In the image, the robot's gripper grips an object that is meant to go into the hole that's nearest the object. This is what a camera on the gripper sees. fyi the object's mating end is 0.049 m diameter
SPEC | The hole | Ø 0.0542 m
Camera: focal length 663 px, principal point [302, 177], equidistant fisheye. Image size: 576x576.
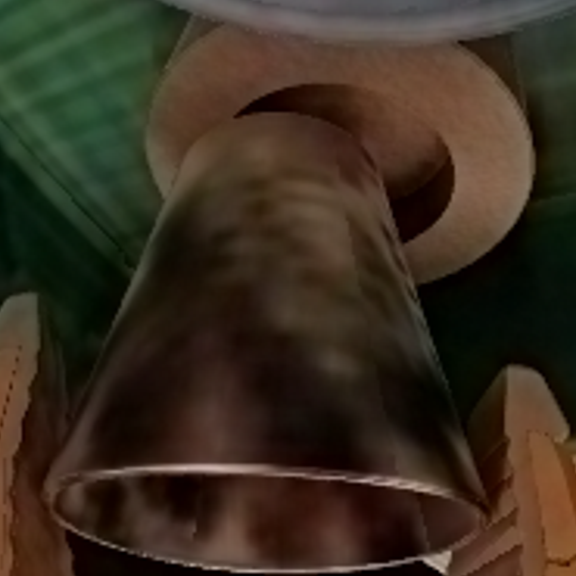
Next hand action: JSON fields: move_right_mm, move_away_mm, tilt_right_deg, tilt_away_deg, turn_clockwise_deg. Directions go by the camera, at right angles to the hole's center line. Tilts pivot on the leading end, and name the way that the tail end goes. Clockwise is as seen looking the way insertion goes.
{"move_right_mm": 12.0, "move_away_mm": -0.2, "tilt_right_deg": -7, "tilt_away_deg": 0, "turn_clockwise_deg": 0}
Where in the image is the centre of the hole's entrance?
[334, 178]
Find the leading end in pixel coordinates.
[279, 182]
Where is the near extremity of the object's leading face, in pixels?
[290, 108]
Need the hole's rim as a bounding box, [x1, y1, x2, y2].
[217, 83, 455, 253]
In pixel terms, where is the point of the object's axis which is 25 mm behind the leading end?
[274, 275]
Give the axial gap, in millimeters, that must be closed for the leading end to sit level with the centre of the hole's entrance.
4.3 mm
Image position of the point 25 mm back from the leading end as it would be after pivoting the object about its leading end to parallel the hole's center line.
[258, 272]
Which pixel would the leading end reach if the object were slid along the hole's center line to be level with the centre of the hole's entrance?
[282, 169]
